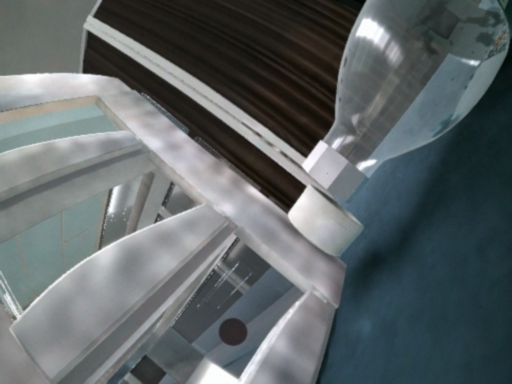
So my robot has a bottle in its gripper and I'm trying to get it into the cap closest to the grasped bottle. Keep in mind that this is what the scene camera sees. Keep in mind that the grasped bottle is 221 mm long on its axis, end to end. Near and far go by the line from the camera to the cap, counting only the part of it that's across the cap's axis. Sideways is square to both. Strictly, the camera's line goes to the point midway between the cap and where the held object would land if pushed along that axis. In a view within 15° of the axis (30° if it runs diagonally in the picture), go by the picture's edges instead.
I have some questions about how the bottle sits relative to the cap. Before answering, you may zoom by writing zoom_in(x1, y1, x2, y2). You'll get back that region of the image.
zoom_in(230, 30, 480, 280)
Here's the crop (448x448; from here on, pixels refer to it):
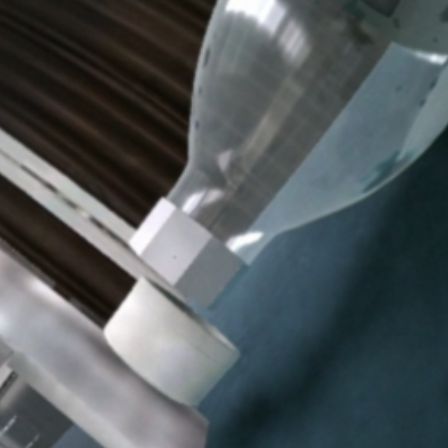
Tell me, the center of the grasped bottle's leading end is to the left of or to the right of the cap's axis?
Left
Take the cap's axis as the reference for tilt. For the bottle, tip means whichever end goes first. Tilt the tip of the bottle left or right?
Right
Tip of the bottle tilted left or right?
Left
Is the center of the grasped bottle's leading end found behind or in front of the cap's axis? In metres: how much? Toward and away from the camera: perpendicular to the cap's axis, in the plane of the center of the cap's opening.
Can't tell exactly from this view: somewhere between 0.0130 m in front and 0.0120 m behind. I'd look again from closer, or from another side.
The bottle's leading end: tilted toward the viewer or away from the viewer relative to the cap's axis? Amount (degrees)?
Away, 4°
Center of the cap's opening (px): (192, 314)
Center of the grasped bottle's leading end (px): (171, 277)
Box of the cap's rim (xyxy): [149, 280, 235, 349]
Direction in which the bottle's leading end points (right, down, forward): [-0.57, 0.77, 0.28]
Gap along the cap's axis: 0.0042 m
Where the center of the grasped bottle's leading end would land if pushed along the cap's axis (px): (161, 291)
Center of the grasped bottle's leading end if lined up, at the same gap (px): (202, 301)
